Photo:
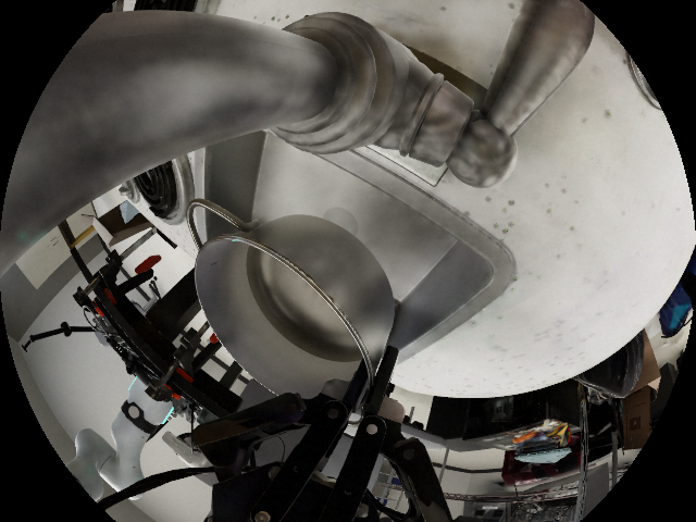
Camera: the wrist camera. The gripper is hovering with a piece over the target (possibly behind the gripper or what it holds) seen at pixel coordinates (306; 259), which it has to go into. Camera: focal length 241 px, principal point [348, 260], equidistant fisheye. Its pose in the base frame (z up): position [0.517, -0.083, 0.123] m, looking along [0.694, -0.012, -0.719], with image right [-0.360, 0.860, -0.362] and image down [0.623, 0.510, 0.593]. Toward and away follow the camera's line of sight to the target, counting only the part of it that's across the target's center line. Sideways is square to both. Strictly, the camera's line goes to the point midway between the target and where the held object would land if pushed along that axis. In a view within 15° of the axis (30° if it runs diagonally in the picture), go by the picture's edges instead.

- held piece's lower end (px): [319, 289]
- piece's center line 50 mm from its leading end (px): [277, 331]
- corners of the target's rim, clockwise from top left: [208, 109], [503, 271], [382, 362], [207, 252]
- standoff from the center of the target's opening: 1.42 cm
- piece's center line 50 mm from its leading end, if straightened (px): [284, 342]
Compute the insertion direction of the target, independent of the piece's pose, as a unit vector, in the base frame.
[0.00, 0.00, -1.00]
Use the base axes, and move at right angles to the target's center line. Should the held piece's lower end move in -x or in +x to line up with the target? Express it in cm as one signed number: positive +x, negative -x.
-0.51
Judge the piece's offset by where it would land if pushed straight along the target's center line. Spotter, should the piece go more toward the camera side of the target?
Yes
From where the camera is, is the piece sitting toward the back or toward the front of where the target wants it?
back
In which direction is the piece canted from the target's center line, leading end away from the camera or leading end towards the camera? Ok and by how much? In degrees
away, 7 deg
